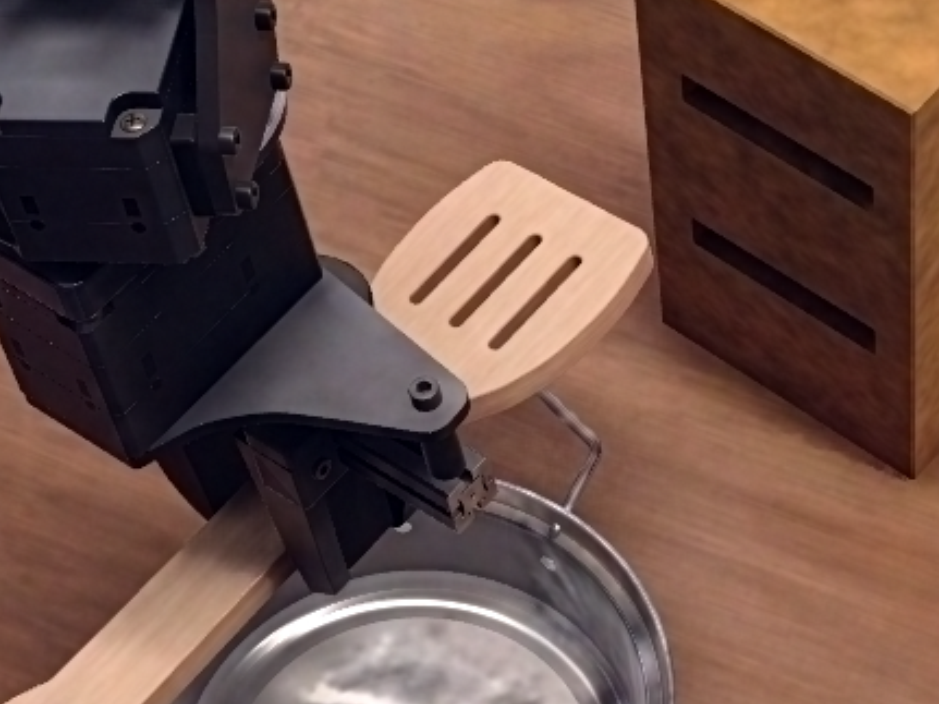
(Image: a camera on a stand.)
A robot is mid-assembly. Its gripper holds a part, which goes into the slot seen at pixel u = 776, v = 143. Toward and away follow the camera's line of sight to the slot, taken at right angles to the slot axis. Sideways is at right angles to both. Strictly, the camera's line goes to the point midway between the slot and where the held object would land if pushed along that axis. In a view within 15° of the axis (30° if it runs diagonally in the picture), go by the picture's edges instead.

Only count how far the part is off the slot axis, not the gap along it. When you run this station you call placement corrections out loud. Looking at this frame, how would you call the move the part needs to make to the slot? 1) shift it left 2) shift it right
2

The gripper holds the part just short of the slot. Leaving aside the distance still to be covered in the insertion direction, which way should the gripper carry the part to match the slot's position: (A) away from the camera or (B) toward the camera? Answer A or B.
B

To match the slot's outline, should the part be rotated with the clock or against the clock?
with

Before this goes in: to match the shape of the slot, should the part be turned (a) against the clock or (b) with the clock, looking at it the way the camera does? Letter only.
b
